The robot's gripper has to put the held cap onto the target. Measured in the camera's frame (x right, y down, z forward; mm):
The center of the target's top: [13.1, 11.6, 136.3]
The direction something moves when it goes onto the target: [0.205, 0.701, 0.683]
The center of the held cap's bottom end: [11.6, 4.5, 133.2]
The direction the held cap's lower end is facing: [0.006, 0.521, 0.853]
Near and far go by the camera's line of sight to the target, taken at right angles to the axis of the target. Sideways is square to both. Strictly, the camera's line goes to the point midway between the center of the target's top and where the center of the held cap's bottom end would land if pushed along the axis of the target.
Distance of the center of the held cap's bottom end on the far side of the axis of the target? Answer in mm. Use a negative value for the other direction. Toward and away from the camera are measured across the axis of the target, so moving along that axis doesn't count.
3
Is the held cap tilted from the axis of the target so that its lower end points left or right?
left
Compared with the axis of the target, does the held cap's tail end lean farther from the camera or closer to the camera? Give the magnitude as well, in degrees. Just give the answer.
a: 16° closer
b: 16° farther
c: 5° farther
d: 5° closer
a
